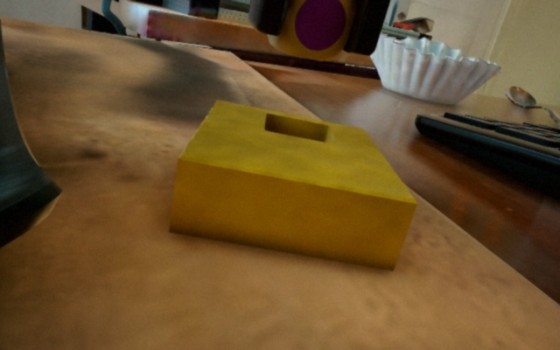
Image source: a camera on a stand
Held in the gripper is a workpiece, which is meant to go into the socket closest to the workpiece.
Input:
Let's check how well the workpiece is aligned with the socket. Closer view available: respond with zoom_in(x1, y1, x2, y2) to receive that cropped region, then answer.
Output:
zoom_in(170, 0, 390, 220)
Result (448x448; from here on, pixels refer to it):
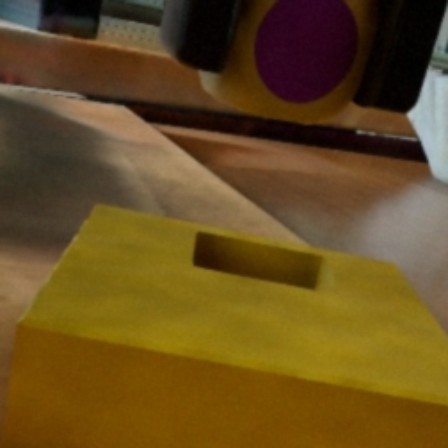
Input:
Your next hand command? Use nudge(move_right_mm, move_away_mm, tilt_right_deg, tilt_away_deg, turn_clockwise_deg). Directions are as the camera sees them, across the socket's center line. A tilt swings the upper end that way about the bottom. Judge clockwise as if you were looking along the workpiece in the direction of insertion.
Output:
nudge(4.8, -5.7, -2, 8, 15)
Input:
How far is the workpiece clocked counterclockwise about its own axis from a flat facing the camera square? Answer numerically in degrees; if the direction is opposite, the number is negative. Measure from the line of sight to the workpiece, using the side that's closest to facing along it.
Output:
19
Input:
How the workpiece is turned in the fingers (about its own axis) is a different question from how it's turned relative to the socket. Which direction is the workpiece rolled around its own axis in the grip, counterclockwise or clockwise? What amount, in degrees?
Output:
Counterclockwise, 6°
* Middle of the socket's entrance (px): (263, 260)
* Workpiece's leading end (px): (266, 103)
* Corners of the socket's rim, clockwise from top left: (195, 230), (324, 256), (342, 295), (191, 266)
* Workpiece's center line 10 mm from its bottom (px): (283, 35)
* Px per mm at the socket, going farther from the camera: 1.6
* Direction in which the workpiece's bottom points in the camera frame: [-0.23, 0.85, 0.48]
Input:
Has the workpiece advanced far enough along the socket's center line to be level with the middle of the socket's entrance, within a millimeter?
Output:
No
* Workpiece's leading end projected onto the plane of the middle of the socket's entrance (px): (236, 245)
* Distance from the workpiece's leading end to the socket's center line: 7.5 mm
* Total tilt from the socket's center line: 8°
